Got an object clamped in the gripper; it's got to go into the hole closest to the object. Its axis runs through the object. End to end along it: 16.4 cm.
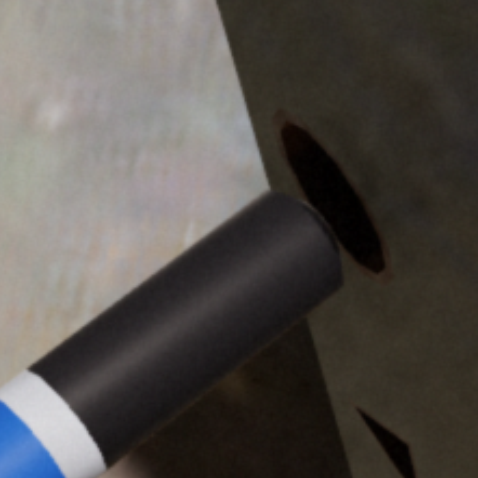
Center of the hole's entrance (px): (332, 198)
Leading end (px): (320, 227)
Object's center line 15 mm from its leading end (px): (130, 372)
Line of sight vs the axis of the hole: 76°
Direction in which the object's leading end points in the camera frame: [0.72, -0.62, 0.31]
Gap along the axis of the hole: 2.8 mm
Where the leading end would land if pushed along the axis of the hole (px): (357, 203)
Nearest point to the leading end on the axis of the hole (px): (296, 222)

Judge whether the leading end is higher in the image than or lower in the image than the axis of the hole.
Lower

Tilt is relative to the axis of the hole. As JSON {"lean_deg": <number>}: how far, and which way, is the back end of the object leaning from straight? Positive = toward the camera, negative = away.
{"lean_deg": 7}

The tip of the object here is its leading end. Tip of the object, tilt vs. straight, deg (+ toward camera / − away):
-7°

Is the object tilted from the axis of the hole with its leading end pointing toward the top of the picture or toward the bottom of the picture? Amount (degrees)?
3° up

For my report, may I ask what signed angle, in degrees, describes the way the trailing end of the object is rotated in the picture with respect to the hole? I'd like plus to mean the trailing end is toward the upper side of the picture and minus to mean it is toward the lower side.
-3°

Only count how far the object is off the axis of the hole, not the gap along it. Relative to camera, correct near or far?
Far

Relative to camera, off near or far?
Near
